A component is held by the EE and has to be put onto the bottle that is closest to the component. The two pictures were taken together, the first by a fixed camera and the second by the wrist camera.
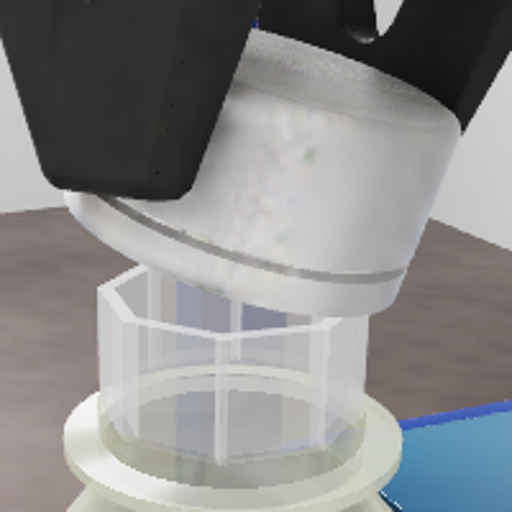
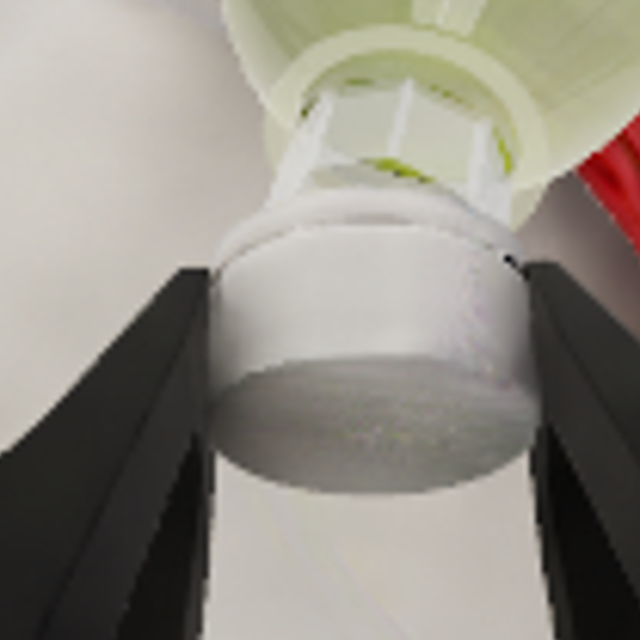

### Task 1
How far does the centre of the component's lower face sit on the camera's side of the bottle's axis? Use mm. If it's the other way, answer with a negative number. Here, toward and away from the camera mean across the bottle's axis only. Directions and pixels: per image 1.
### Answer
0.3
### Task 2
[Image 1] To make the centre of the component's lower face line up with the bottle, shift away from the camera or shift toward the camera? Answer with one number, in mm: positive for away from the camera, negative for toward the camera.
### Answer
0.3
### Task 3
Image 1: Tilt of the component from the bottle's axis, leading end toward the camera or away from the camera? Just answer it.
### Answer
away
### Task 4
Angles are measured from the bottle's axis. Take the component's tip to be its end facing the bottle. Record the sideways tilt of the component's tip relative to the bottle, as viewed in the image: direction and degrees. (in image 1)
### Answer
Left, 17°
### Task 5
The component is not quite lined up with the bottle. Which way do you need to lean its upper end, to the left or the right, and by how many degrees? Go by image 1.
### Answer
To the left, 17°
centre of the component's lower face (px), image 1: [229, 235]
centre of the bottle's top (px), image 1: [232, 291]
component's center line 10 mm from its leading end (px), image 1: [266, 130]
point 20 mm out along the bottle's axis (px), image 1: [237, 69]
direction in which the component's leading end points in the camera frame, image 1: [-0.25, 0.87, 0.43]
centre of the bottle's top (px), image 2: [382, 239]
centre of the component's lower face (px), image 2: [369, 276]
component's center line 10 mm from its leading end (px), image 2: [370, 372]
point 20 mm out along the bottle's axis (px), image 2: [346, 398]
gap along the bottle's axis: 5.4 mm
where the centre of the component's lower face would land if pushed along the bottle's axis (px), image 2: [378, 238]
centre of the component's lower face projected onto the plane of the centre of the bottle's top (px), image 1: [228, 292]
